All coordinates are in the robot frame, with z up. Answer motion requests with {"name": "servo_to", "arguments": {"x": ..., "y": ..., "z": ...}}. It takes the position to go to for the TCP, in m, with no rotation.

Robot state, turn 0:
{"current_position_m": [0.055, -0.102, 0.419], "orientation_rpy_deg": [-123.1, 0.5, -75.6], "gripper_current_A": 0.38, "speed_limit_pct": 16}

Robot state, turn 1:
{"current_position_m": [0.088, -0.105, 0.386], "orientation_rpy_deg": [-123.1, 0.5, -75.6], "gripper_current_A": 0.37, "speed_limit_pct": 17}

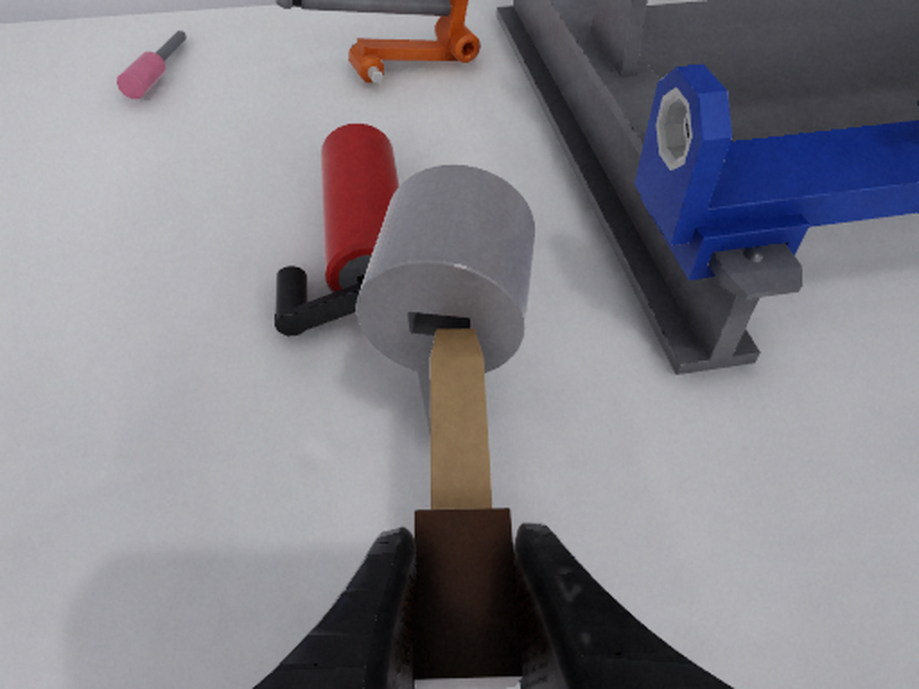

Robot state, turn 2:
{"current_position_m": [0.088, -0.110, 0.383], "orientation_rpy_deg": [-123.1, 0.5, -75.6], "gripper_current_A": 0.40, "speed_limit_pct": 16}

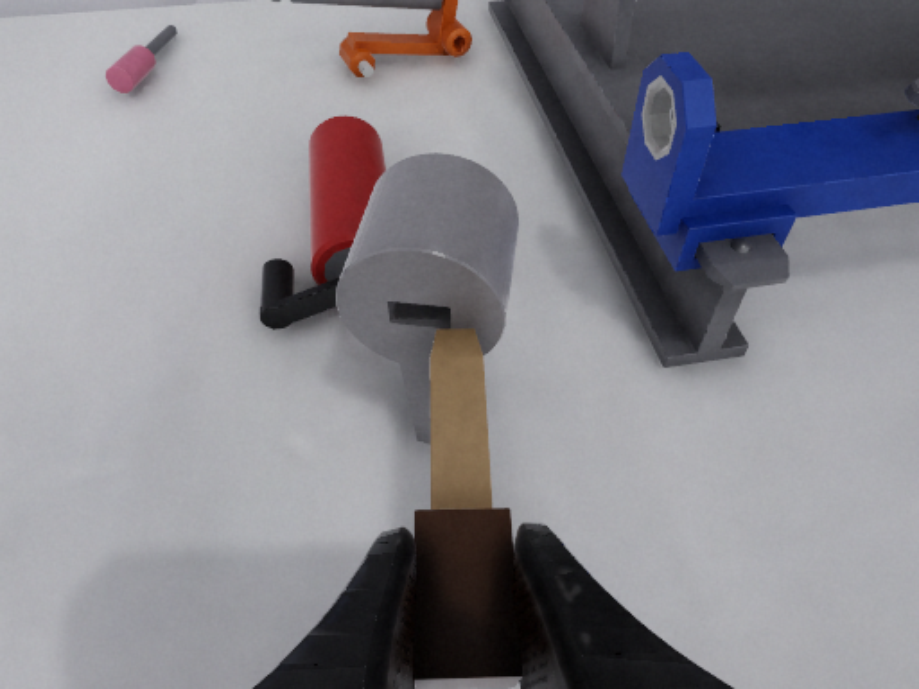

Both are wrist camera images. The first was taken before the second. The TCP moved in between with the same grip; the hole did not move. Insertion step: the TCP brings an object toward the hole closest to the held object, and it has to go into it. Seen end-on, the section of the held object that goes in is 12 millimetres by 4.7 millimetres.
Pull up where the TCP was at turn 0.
[0.055, -0.102, 0.419]
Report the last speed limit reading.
16%
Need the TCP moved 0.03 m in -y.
{"name": "servo_to", "arguments": {"x": 0.088, "y": -0.140, "z": 0.383}}
